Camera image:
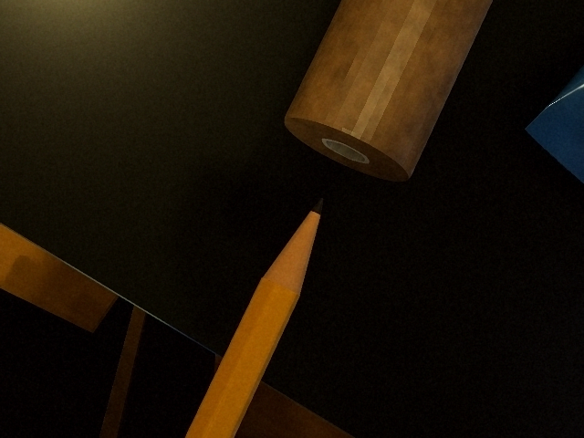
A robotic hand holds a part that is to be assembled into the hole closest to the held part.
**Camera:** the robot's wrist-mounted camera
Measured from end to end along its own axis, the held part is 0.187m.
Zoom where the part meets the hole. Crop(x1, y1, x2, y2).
crop(190, 30, 520, 360)
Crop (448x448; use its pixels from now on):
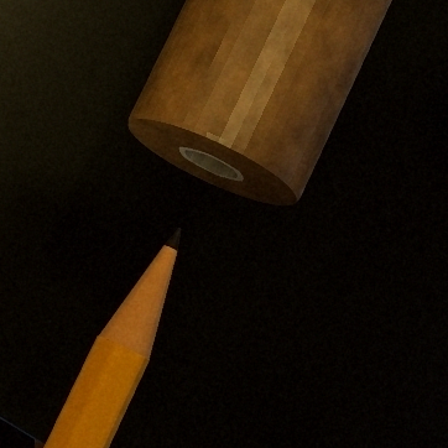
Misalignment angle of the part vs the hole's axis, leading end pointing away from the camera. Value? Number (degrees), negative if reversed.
5
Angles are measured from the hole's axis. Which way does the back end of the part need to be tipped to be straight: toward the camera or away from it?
The back end needs to be tipped away from the camera.
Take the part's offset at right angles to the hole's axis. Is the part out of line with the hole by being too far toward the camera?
Yes
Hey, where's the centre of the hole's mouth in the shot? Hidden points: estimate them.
[211, 164]
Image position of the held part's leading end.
[180, 228]
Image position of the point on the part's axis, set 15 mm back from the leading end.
[130, 333]
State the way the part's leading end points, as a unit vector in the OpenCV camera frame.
[0.43, -0.89, 0.16]
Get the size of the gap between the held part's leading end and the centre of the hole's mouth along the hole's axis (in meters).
0.010
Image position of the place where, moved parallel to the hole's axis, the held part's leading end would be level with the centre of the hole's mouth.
[213, 157]
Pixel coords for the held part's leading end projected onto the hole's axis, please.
[178, 231]
